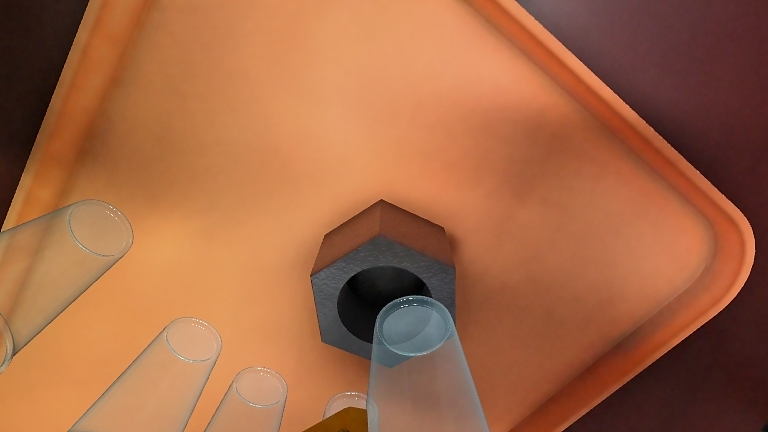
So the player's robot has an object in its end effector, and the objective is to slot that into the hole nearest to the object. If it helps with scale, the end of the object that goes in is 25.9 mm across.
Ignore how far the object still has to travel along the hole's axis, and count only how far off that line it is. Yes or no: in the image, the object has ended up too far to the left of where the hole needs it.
No
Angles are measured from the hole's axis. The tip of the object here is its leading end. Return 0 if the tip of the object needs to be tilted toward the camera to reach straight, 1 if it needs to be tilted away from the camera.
1
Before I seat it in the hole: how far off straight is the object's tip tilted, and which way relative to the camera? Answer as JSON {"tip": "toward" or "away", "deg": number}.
{"tip": "toward", "deg": 3}
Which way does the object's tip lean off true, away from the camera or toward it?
Toward
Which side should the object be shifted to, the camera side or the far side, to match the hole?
The camera side, 6 mm.
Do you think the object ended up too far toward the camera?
No
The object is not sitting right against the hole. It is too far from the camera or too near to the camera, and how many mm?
Too far from the camera, by 6 mm.
